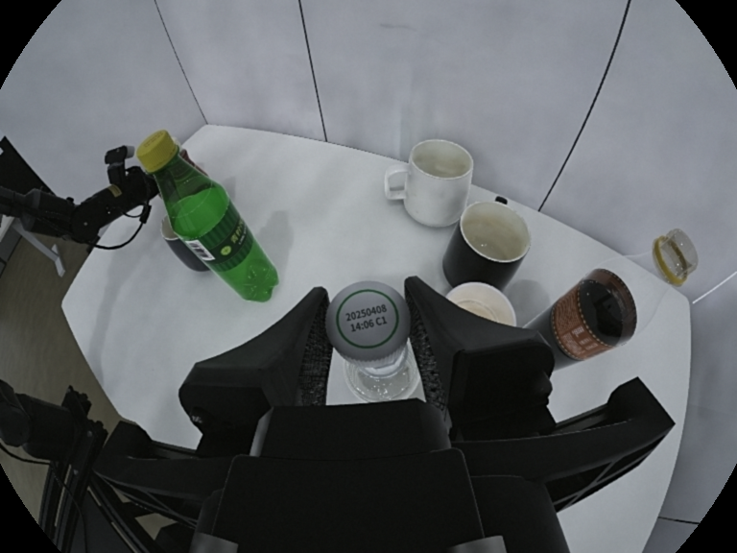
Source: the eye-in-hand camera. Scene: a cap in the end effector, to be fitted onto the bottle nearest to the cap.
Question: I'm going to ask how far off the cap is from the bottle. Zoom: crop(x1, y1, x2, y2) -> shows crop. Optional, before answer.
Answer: crop(300, 260, 450, 410)
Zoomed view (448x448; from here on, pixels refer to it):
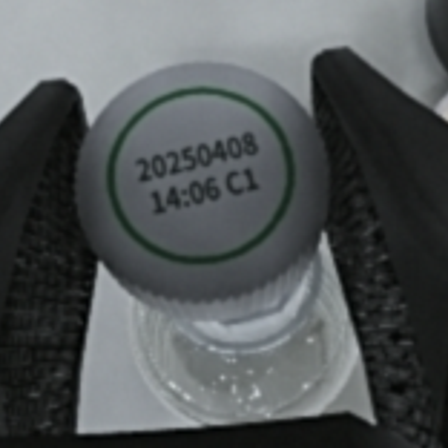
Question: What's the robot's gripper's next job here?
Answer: Shift the cap 2.8 mm right and 2.4 mm up in the image. Then guide it straight on.
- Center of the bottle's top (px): [236, 254]
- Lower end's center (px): [207, 207]
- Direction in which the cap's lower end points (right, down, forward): [0.07, 0.46, 0.89]
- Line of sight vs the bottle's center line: 14°
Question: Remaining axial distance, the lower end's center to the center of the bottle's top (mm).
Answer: Hard to tell from nearly end-on: roughly 32 to 48 mm. A side view would settle it.
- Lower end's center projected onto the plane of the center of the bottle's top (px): [220, 268]
